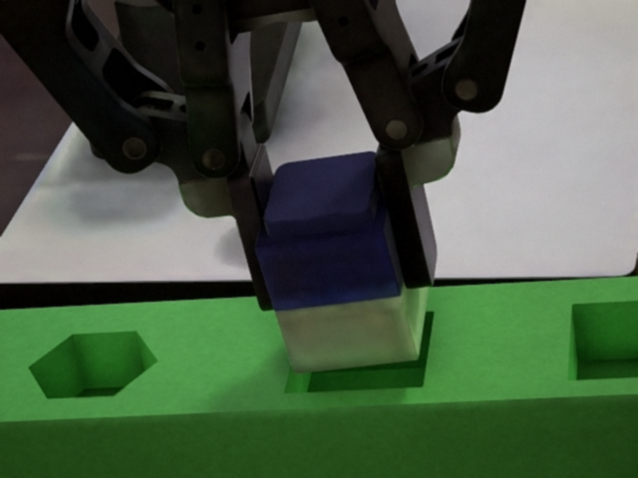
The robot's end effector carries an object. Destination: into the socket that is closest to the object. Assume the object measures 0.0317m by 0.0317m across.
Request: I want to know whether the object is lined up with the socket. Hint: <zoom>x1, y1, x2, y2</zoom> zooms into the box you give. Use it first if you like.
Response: <zoom>180, 30, 570, 420</zoom>
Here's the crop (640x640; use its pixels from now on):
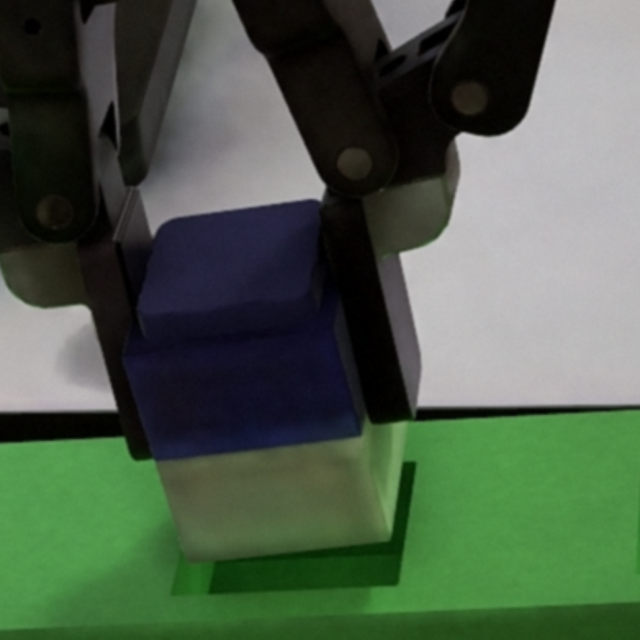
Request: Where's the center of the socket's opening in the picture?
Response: (295, 527)
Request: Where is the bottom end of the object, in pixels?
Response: (300, 490)
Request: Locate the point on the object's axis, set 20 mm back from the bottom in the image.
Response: (269, 385)
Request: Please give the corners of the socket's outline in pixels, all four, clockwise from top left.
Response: (199, 472), (417, 460), (398, 585), (169, 596)
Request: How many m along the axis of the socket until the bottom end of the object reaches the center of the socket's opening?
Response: 0.005 m
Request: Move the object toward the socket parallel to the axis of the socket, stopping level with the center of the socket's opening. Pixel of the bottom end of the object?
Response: (304, 519)
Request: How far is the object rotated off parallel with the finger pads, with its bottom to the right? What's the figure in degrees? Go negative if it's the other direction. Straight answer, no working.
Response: 0
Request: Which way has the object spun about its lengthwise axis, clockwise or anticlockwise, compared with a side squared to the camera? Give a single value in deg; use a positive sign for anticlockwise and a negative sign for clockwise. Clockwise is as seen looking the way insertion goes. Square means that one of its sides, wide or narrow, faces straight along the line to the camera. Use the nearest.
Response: -16
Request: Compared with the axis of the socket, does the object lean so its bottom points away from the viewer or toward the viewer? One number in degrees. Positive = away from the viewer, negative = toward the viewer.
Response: 3
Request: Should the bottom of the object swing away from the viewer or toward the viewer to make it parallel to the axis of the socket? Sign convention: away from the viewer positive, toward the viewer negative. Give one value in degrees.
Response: -3
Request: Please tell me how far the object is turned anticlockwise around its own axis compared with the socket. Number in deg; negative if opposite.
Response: -1
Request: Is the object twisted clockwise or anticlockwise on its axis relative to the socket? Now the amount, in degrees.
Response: 1° clockwise
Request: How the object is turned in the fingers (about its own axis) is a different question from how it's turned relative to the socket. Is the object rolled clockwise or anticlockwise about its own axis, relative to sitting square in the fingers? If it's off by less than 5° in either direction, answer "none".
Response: none
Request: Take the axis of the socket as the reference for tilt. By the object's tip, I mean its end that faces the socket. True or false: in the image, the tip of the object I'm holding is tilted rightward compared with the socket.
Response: True
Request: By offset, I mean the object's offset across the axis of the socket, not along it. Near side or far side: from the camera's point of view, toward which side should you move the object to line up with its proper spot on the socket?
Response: Near side
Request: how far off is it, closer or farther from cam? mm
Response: farther, 2 mm
